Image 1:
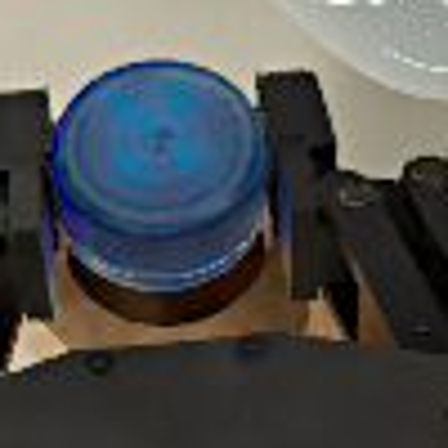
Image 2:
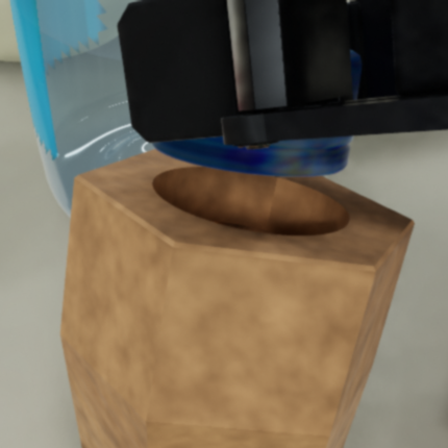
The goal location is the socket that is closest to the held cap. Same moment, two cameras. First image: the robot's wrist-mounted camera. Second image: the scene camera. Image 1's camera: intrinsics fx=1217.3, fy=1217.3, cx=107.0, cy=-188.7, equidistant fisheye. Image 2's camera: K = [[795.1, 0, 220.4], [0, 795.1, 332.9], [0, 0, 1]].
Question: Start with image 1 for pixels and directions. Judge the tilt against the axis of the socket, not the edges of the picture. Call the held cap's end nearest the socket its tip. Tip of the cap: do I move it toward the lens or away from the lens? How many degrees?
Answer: Away from the lens, 4.8°
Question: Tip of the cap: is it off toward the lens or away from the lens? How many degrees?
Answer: Toward the lens, 4.8°
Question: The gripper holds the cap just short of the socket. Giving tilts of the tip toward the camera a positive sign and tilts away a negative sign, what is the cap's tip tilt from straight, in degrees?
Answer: +4.8°
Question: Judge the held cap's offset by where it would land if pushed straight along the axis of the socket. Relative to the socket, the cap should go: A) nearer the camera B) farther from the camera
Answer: A
